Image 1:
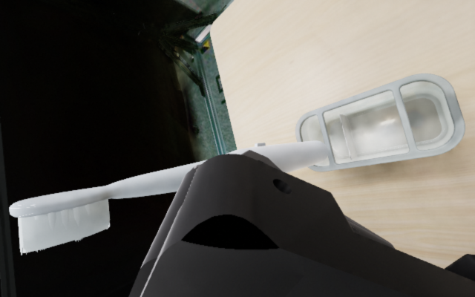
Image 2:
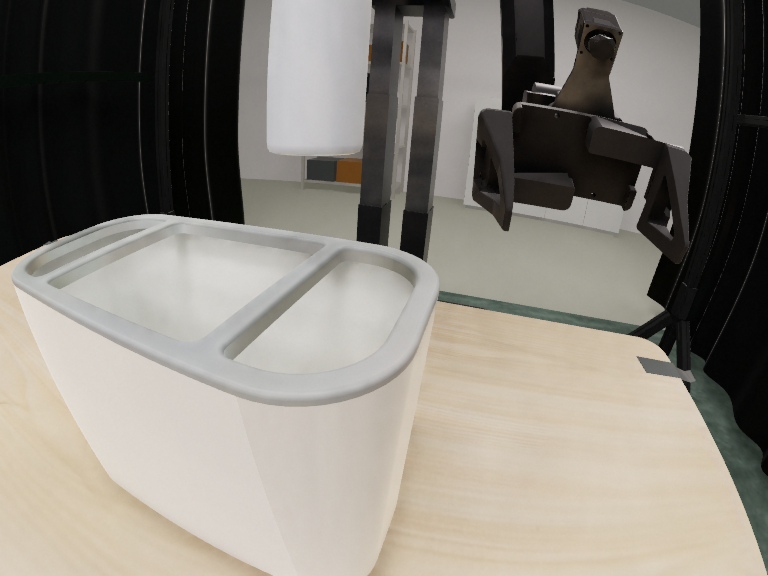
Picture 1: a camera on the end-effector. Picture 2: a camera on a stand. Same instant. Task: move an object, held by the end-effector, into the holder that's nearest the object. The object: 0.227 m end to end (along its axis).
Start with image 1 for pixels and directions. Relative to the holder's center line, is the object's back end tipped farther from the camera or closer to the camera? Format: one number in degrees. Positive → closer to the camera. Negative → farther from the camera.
0
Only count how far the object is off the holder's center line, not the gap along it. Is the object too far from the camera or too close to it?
Too close to the camera, by 16.4 mm.
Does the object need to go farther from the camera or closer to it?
Farther from the camera, by 16.4 mm.
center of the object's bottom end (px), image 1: (317, 151)
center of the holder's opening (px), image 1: (312, 142)
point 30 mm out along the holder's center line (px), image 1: (302, 143)
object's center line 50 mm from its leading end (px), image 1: (296, 155)
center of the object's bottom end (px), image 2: (314, 151)
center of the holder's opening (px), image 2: (347, 294)
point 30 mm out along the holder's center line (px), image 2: (352, 167)
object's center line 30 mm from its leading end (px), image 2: (319, 38)
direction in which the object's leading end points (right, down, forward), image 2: [-0.06, 0.90, 0.44]
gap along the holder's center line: 31.6 mm
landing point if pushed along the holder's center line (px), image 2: (312, 264)
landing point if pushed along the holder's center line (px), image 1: (327, 149)
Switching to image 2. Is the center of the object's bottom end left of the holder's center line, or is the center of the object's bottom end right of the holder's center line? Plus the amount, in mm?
left, 8.9 mm
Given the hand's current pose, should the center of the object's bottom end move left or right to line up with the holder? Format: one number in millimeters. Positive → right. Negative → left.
+8.9
